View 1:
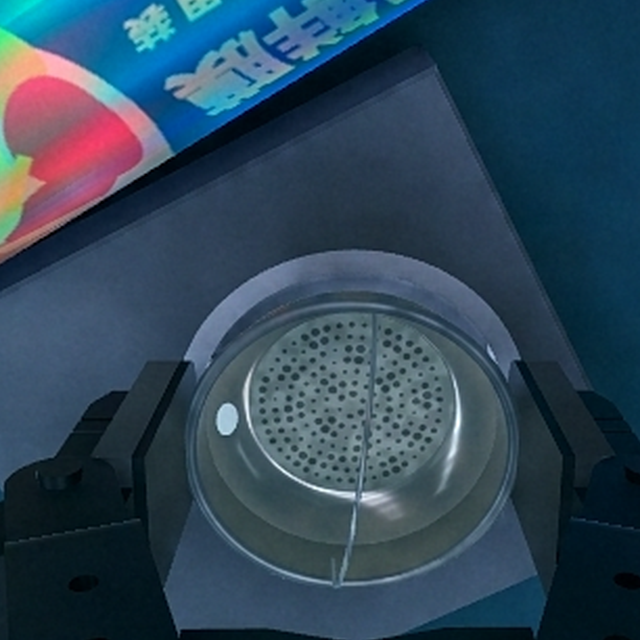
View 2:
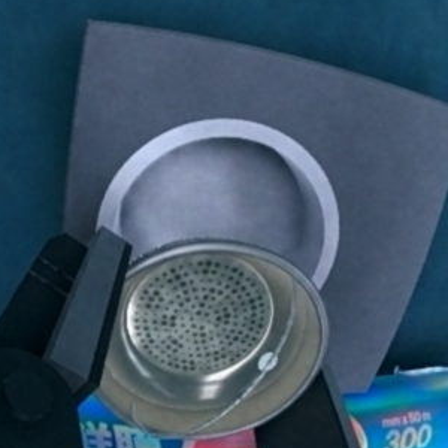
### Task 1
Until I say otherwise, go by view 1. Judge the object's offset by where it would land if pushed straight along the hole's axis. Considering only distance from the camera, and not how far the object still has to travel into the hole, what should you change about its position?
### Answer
Move it farther from the camera
